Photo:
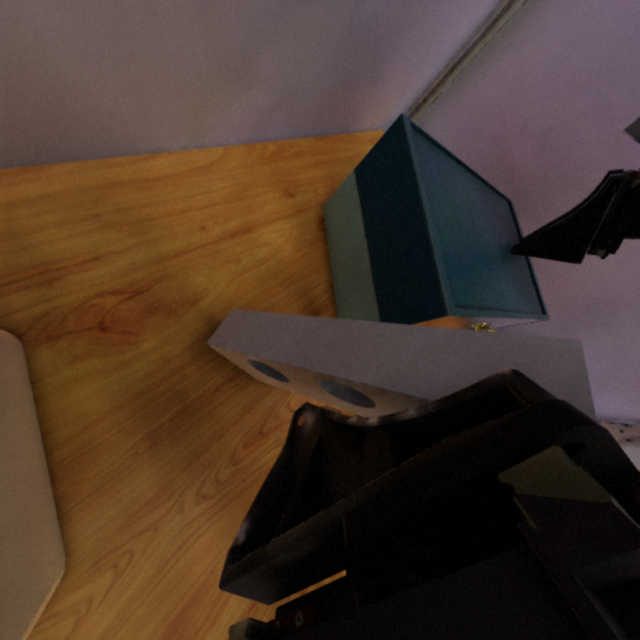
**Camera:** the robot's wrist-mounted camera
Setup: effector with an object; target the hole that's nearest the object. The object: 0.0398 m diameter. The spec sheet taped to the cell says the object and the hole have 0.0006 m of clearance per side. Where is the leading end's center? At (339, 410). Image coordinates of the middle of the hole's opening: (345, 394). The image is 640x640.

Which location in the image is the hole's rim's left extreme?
(318, 382)
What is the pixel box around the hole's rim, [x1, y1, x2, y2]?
[318, 380, 376, 408]
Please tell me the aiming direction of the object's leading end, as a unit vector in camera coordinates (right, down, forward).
[0.52, -0.77, 0.37]
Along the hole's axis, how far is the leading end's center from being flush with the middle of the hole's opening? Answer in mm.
11.7 mm
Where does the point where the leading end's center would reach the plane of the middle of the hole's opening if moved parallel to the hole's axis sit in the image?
(345, 392)
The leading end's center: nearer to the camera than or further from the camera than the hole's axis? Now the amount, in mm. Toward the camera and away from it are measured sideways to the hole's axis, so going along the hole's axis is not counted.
Hard to tell from this view: probably between 9.0 mm nearer and 4.0 mm further. A closer look or another angle would help.
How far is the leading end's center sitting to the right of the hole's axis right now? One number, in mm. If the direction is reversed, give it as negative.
-0.5
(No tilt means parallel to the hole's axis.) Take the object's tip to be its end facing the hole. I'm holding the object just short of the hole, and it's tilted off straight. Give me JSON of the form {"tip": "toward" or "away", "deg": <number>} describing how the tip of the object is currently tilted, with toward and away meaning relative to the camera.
{"tip": "toward", "deg": 4}
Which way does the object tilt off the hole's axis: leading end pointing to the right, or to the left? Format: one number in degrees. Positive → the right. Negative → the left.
+8
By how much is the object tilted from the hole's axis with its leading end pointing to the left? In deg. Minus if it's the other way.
-8
